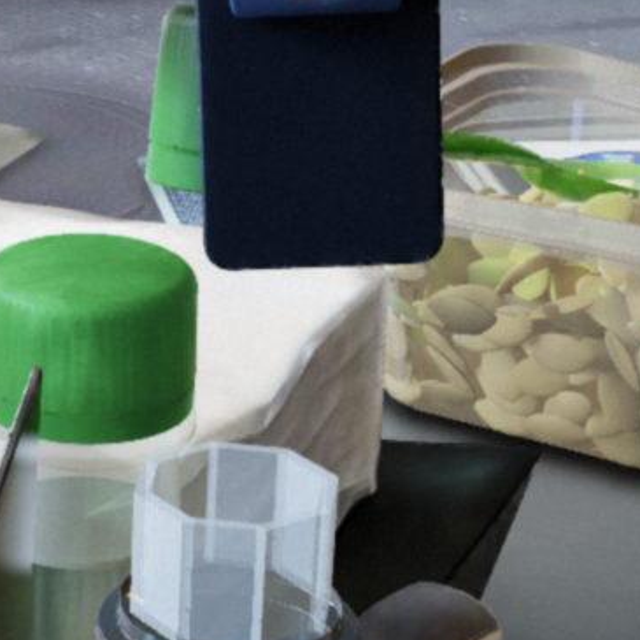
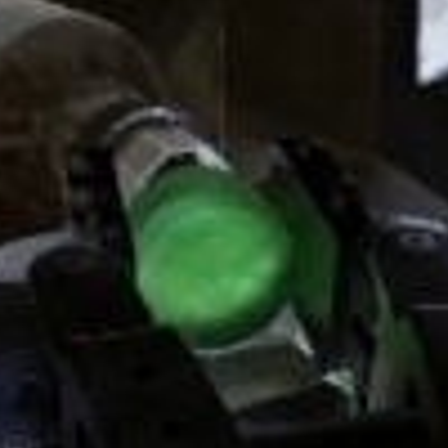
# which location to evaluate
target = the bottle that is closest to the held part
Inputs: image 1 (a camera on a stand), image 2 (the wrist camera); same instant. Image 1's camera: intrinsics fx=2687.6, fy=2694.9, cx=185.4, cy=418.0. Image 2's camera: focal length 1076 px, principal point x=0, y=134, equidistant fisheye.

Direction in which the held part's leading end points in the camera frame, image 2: [0.01, -0.22, 0.97]
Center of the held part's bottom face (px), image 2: x=195, y=242
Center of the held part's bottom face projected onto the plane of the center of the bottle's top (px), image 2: x=134, y=194
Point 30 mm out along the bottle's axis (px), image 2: x=260, y=251
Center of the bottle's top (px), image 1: x=236, y=483
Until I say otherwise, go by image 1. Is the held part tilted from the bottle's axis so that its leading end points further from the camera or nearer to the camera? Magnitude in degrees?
15° nearer
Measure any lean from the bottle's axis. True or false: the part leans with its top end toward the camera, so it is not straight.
False
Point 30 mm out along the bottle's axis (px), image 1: x=252, y=192
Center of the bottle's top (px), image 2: x=185, y=196
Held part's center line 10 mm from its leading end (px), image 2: x=206, y=264
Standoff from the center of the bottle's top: 26.6 mm
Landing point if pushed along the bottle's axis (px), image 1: x=262, y=442
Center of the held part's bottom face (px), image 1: x=276, y=193
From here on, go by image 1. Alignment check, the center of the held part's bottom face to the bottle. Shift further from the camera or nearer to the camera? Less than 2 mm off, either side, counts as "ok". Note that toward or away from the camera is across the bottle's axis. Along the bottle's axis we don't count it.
Nearer
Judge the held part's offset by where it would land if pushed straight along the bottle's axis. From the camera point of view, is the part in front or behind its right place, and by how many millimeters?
Behind, 10.0 mm
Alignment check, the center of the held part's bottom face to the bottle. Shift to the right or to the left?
Left
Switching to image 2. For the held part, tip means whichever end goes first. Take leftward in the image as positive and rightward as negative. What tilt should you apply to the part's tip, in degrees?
15°
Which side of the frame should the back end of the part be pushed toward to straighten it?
Right
